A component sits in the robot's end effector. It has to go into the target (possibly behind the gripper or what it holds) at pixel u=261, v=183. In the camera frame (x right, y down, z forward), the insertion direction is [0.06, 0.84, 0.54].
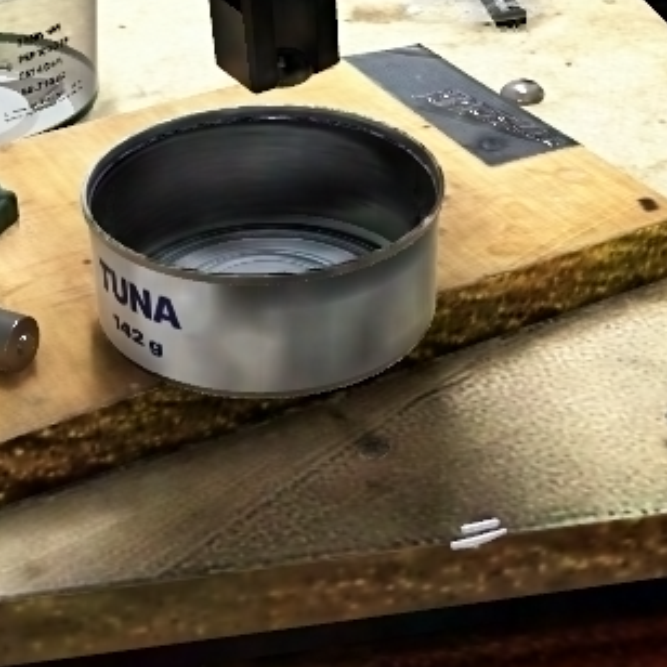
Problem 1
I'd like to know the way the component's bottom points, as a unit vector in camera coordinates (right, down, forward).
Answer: [0.08, 0.79, 0.61]
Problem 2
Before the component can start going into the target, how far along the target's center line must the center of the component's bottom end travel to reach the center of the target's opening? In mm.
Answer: 18.2 mm
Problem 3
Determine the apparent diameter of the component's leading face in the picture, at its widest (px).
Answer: 62 px
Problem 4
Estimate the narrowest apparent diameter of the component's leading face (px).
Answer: 30 px
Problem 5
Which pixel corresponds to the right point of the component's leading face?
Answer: [313, 72]
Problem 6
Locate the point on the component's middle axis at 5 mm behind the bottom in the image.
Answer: [281, 55]
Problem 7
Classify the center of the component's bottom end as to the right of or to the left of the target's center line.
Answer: right
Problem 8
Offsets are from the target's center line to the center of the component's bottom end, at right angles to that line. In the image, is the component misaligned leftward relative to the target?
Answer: No
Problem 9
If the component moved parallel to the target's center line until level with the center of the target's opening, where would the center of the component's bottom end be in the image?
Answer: [284, 141]
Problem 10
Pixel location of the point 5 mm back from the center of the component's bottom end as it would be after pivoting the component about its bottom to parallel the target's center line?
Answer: [281, 54]
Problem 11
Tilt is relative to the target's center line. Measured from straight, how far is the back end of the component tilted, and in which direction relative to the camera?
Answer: 5°, toward the camera
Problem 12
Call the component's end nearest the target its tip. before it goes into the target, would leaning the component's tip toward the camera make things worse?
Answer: no
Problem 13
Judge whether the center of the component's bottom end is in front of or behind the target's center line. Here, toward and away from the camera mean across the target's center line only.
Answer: behind
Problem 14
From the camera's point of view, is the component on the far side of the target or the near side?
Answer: The far side
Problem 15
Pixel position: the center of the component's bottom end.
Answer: [282, 73]
